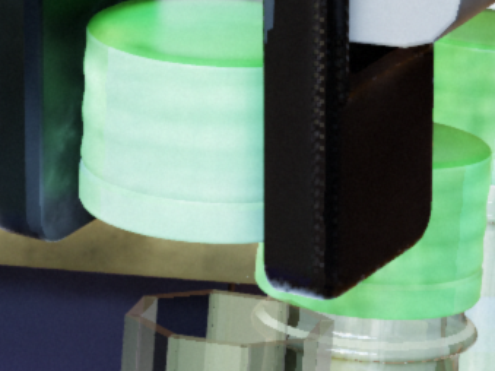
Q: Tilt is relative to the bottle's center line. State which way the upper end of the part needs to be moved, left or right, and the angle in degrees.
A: Right, 1.8 degrees
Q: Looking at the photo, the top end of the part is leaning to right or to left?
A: left
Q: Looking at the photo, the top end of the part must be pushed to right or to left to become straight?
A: right
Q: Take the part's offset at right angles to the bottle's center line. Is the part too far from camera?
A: Yes
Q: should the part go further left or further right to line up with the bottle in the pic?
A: further right
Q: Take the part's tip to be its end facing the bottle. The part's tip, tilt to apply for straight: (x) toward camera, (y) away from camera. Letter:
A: x
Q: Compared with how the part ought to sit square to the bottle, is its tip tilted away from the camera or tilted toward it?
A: Away from the camera
